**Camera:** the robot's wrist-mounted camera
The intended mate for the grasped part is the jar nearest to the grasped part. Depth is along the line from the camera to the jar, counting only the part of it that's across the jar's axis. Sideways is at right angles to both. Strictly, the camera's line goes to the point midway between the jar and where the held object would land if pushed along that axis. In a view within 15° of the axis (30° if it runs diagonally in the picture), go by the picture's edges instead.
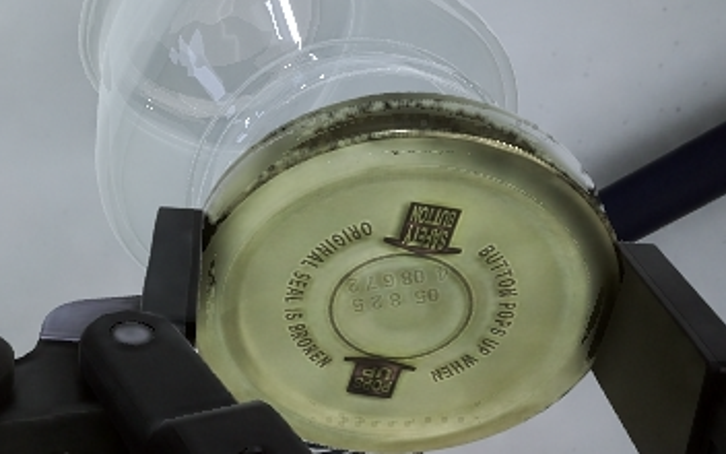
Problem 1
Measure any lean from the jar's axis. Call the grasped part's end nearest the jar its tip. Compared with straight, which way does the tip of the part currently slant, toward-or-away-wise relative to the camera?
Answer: Toward the camera
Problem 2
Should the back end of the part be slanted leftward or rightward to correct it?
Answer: It should be slanted rightward.
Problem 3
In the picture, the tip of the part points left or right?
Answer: right
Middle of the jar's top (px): (371, 230)
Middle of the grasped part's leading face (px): (394, 265)
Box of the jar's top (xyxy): [199, 63, 534, 380]
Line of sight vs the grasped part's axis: 41°
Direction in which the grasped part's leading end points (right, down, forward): [0.04, -0.55, 0.84]
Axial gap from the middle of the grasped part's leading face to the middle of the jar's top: 13.3 mm
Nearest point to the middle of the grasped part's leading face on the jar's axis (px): (396, 265)
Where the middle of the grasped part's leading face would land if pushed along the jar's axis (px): (370, 230)
